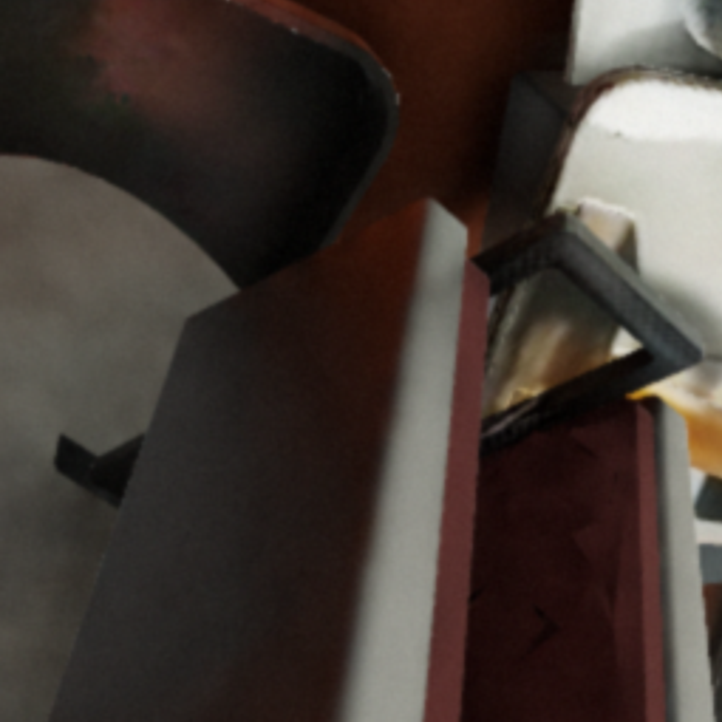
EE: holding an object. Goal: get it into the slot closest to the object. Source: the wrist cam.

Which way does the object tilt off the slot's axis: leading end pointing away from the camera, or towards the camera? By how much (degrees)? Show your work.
Leading end at [163, 515]
30 mm back along its center line: [453, 373]
If it were straight, that would be at [477, 373]
The difference has a component of 19.6 px towards the camera
At about 5.84 px/mm, that's 19.6 / 5.84 = 3.4 mm
Its rear end leans asin(3.4 / 30) = 7° that way, so its leading end points away from the camera
Answer: 7° away
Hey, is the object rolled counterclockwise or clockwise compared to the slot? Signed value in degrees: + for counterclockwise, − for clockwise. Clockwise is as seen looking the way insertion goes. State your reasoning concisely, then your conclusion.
Across its leading end, its midline runs from [85, 470] to [235, 557]
Matched to the slot, that would run from [84, 472] to [236, 554]
So it's rolled about 1° clockwise
Answer: -1
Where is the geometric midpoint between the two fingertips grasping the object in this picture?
[434, 380]
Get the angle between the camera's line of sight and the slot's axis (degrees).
50
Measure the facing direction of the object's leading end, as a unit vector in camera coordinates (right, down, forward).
[-0.73, 0.46, 0.51]
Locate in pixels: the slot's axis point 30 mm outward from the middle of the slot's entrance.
[441, 359]
